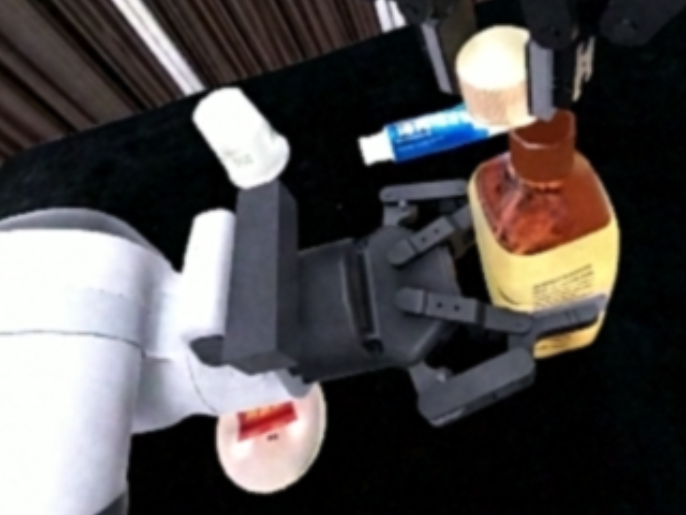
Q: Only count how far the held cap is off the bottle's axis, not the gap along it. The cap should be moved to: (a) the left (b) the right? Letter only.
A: b
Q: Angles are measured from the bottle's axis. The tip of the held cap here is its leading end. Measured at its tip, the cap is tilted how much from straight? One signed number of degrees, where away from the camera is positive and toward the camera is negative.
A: +7°
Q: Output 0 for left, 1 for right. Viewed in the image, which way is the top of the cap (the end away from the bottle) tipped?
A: 0
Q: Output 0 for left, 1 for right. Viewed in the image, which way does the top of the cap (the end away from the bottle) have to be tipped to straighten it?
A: 1
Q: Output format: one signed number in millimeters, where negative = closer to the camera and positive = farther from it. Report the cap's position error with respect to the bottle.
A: 10.5
